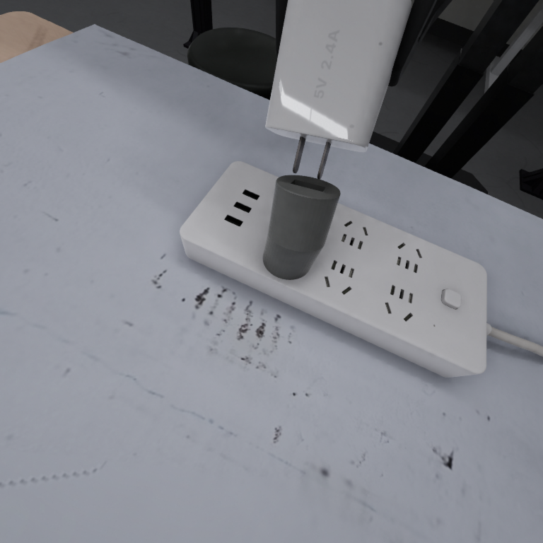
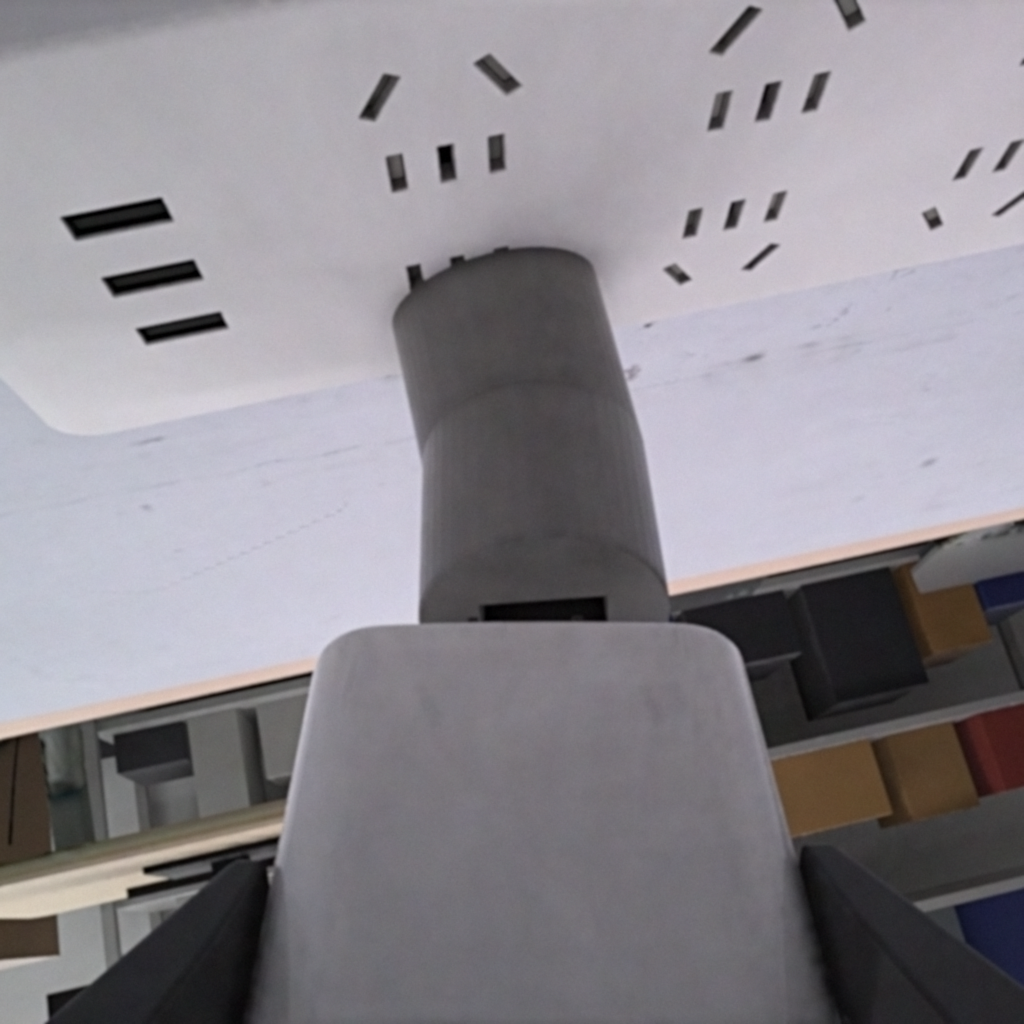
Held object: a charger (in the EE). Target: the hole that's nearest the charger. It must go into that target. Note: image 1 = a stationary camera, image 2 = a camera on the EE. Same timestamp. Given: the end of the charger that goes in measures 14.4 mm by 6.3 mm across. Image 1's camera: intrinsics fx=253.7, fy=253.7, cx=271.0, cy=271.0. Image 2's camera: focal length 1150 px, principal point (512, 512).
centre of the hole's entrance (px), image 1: (308, 185)
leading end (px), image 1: (306, 176)
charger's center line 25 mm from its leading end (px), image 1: (320, 121)
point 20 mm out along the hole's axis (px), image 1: (318, 142)
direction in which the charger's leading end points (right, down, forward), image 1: [-0.21, 0.90, 0.39]
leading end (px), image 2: (525, 625)
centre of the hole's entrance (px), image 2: (544, 620)
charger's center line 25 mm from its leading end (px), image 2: (529, 770)
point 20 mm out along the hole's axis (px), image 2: (553, 752)
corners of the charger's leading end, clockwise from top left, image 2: (468, 609), (582, 609), (580, 641), (468, 642)
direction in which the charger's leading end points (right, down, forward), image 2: [-0.01, -0.55, 0.84]
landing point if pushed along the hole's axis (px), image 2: (523, 605)
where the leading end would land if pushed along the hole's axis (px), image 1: (305, 182)
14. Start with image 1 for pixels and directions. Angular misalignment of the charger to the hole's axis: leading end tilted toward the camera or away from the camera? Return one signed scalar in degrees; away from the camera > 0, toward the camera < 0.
-13
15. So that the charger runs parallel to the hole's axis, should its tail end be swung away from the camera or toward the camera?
toward
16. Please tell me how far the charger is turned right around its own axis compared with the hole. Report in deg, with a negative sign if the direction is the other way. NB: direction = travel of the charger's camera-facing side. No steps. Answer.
-5
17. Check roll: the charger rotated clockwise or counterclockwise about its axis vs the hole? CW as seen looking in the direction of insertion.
clockwise
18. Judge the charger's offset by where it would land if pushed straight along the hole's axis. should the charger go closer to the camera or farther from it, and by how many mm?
closer to the camera, 3.7 mm
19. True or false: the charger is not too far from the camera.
False
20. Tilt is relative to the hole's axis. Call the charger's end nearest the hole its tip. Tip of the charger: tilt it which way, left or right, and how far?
2° to the right
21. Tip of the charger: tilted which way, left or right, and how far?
2° to the left
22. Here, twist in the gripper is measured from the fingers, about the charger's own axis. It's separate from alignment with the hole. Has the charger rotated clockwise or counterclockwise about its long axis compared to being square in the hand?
clockwise
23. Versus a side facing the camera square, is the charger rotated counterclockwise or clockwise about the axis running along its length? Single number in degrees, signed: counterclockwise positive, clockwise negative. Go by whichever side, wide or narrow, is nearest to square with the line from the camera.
-14
